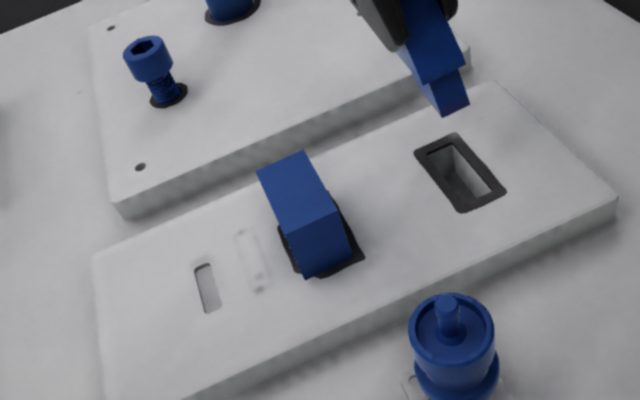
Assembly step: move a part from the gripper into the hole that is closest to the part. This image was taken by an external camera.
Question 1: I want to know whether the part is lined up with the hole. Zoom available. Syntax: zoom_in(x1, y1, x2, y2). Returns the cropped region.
zoom_in(300, 0, 580, 280)
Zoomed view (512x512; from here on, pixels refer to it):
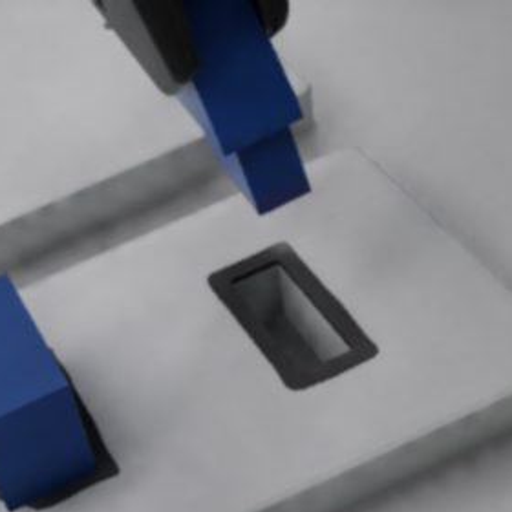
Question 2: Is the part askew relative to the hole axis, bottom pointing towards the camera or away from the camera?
towards
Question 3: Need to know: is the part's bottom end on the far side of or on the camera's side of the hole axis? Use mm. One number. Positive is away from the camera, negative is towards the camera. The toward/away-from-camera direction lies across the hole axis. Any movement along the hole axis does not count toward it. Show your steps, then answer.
Bottom at [260, 173], hole at [288, 313]
Gap along the axis ≈ 16.6 mm
Pushed straight in, it lands at [271, 269]
Its miss has a component of 45.6 px away from the camera
Scale that way ≈ 5.39 px/mm
Offset = 45.6 / 5.39 = 8.5 mm
Answer: 8.5
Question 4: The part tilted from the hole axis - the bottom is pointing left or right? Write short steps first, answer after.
Bottom at [260, 173]
20 mm back along its center line: [205, 29]
If it were straight, that would be at [243, 33]
The difference has a component of 38.7 px left
At about 9.1 px/mm, that's 38.7 / 9.1 = 4.3 mm
Its back end leans asin(4.3 / 20) = 12° that way, so its bottom points right
Answer: right
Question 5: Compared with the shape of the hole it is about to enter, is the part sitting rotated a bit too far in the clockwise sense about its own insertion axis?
Yes
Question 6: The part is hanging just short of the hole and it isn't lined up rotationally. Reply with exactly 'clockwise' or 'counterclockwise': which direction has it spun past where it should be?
clockwise
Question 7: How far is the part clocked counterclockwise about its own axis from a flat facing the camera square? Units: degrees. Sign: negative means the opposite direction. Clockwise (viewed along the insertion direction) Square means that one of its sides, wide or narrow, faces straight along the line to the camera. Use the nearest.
10
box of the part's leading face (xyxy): [213, 135, 312, 216]
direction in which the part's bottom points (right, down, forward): [0.42, 0.73, 0.54]
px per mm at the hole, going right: 7.9
